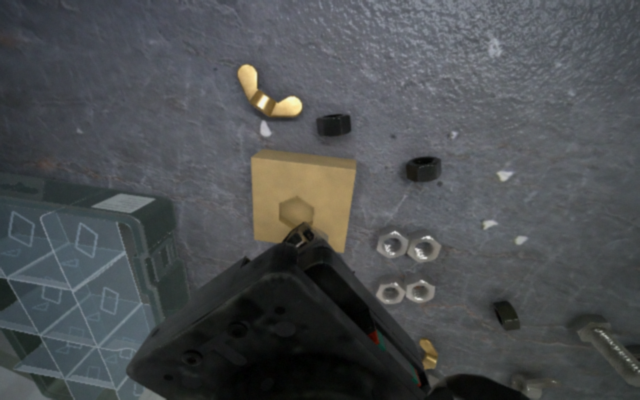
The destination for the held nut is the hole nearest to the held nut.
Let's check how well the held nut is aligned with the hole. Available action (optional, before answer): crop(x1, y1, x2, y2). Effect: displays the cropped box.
crop(260, 160, 390, 290)
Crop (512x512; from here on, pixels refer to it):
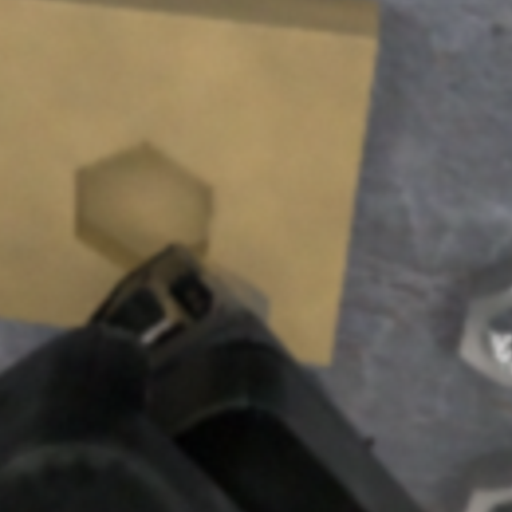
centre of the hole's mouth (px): x=142, y=213
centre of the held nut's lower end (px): x=205, y=312
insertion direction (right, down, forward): [0.13, -0.42, 0.90]
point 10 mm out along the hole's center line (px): x=130, y=238
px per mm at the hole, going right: 5.2
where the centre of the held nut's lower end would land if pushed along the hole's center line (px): x=218, y=265
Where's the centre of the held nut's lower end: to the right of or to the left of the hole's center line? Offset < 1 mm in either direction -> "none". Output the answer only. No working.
right
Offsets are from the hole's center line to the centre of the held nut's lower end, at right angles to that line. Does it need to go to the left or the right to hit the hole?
left
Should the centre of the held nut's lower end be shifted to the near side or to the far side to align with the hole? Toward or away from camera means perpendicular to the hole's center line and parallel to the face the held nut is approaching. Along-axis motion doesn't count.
near side
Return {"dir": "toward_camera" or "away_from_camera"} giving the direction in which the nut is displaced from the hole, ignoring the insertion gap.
{"dir": "away_from_camera"}
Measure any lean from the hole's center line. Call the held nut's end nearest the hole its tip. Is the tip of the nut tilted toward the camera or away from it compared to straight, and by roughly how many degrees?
Toward the camera, 7.8°
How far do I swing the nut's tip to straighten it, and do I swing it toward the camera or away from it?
7.8°, away from the camera
